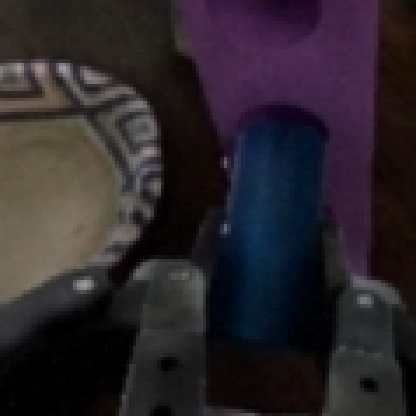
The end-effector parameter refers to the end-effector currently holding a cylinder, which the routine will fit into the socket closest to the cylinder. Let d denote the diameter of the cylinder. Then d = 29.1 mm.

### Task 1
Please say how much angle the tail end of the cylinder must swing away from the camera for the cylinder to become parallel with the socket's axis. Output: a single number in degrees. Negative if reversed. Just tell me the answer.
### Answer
-9
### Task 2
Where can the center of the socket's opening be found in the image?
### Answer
(282, 133)
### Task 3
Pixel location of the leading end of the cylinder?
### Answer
(283, 139)
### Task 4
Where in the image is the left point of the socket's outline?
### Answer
(236, 126)
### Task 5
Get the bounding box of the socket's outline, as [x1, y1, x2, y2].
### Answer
[237, 104, 328, 158]
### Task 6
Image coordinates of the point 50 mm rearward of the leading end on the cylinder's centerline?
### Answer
(263, 307)
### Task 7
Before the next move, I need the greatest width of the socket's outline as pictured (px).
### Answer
92 px
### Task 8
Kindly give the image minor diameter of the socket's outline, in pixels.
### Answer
54 px
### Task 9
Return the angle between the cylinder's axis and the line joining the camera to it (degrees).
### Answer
65°
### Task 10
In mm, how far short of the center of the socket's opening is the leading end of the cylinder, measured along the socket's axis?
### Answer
3.0 mm
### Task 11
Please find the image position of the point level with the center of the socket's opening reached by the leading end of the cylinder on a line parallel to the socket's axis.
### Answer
(284, 132)
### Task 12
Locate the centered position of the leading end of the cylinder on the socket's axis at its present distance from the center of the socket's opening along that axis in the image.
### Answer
(281, 140)
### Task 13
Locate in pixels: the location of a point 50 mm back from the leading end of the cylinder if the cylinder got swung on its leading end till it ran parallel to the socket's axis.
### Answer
(262, 299)
